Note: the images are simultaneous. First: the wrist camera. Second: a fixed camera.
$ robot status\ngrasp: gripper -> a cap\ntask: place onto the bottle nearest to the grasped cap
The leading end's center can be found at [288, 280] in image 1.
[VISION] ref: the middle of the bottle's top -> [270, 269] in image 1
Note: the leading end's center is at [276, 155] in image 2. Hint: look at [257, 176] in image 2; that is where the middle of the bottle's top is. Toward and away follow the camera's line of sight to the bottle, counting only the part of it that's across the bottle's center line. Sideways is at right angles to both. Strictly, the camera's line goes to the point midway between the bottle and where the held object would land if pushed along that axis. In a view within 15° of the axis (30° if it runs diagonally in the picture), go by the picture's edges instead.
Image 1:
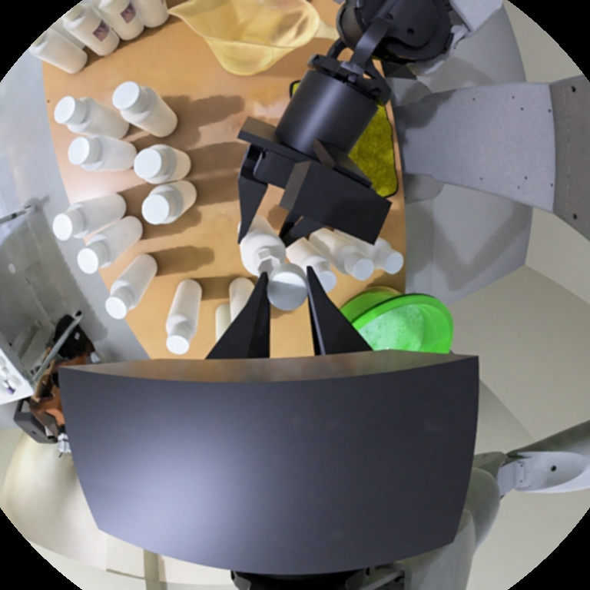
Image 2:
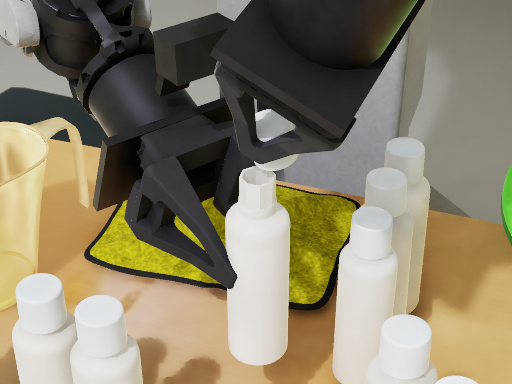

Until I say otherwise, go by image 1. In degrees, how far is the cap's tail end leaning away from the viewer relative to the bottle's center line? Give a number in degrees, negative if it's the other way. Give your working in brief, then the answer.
Leading end at [288, 280]
20 mm back along its center line: [287, 290]
If it were straight, that would be at [295, 293]
The difference has a component of 5.8 px toward the viewer
At about 1.42 px/mm, that's 5.8 / 1.42 = 4.1 mm
Its tail end leans asin(4.1 / 20) = 12° that way, so its leading end points away from the viewer
Answer: -12

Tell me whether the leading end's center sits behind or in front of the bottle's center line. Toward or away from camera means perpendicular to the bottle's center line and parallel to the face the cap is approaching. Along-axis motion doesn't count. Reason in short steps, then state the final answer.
Image 1: leading end at [288, 280], bottle at [270, 269]
Image 2: leading end at [276, 155], bottle at [257, 176]
Let g be the gap along the axis, d the offset away from image 1's camera, and s the offset to the right in image 1
s ≈ 8.0 mm
In image 1 it looks 11.6 mm out along the axis: 0.4 g + 0.91 d - 0.05 s = 11.6
In image 2 it looks 11.2 mm out along the axis: 0.82 g - 0.09 d + 0.56 s = 11.2
Solving: g = 9.2 mm, d = 9.1 mm
Answer: Behind

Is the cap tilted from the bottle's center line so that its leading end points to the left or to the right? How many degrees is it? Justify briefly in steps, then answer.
Leading end at [288, 280]
20 mm back along its center line: [287, 290]
If it were straight, that would be at [295, 293]
The difference has a component of 6.0 px to the left
At about 1.65 px/mm, that's 6.0 / 1.65 = 3.6 mm
Its tail end leans asin(3.6 / 20) = 10° that way, so its leading end points to the right
Answer: 10° right

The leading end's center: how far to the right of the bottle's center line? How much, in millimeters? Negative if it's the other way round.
8.0
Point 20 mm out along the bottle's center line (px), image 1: [275, 281]
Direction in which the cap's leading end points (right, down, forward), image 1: [0.00, -0.37, 0.93]
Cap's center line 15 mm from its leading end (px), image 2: [270, 134]
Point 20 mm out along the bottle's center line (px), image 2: [257, 144]
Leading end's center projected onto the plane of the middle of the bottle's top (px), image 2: [276, 169]
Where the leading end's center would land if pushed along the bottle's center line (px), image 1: [285, 275]

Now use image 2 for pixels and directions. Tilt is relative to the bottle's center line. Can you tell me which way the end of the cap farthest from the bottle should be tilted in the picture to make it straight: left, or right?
Right

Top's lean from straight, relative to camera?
9° toward the camera.

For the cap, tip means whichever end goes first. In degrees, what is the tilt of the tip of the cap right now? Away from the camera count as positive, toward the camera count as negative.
+9°
